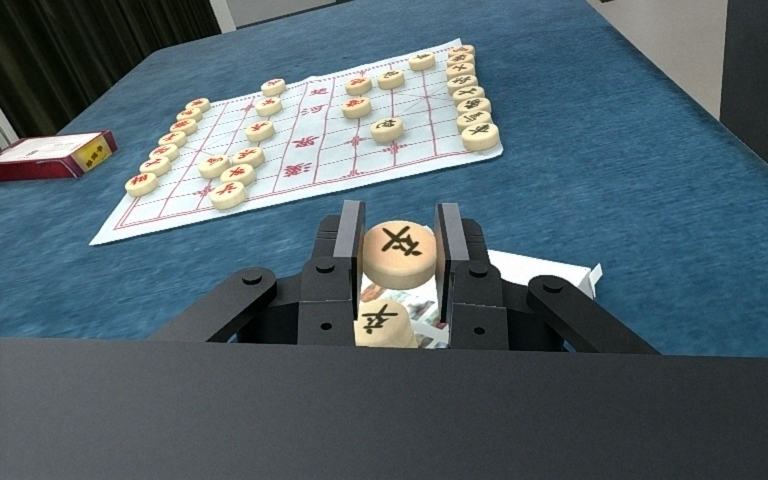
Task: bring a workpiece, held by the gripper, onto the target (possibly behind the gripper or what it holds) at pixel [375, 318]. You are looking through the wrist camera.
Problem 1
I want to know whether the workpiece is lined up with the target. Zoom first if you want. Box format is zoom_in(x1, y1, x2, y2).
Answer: zoom_in(340, 170, 590, 420)
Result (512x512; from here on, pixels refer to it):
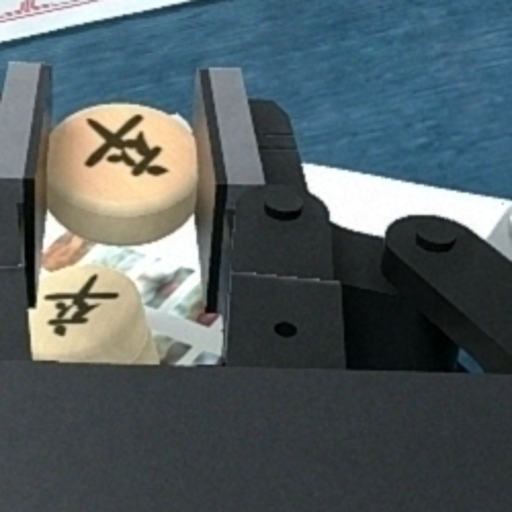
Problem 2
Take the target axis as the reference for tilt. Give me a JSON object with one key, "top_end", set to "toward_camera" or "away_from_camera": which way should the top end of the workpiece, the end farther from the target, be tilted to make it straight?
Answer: {"top_end": "away_from_camera"}
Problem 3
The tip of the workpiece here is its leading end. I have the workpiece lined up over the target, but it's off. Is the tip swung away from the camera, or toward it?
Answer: Away from the camera.
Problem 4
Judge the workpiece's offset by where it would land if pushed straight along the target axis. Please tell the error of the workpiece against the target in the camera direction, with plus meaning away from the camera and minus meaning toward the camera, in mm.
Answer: -15.7 mm
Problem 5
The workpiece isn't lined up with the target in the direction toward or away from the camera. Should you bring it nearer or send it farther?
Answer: Farther
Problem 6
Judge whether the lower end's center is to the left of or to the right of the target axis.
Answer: right
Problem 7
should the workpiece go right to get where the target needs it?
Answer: no
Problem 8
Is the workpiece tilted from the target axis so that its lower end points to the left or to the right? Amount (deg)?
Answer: 12.7° left
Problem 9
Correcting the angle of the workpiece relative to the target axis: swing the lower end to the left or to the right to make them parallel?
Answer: right
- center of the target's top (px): [72, 304]
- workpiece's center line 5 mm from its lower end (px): [121, 172]
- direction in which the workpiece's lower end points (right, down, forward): [-0.01, 0.75, 0.66]
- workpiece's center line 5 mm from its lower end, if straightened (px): [113, 170]
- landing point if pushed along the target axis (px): [160, 336]
